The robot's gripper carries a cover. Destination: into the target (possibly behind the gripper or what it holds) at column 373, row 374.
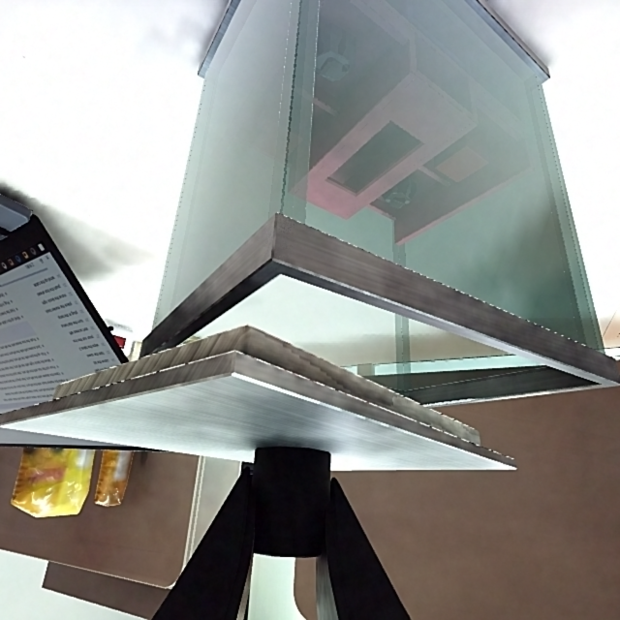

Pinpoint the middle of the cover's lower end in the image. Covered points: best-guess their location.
x=295, y=409

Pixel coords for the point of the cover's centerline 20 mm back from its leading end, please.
x=290, y=485

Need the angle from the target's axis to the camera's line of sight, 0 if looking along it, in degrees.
77.0

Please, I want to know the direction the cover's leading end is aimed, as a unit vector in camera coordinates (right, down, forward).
[0.05, -0.90, 0.43]

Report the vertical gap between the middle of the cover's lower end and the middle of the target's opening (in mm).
11

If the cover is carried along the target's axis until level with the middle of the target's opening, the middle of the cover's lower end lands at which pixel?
x=297, y=370

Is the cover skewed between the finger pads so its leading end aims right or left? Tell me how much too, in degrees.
0.1 degrees right

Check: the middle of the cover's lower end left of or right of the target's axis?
left

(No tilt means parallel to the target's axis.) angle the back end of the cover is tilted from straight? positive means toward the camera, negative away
+3.8°

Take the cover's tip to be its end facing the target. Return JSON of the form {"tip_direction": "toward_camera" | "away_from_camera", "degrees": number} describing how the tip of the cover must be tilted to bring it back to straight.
{"tip_direction": "toward_camera", "degrees": 3.8}

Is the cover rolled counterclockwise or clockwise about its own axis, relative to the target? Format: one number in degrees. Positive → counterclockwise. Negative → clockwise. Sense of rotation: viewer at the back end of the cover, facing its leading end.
-16.1

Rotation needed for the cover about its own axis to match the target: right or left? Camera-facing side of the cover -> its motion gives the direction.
left

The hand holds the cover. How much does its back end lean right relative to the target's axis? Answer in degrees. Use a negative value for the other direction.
+0.3

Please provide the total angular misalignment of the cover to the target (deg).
3.8
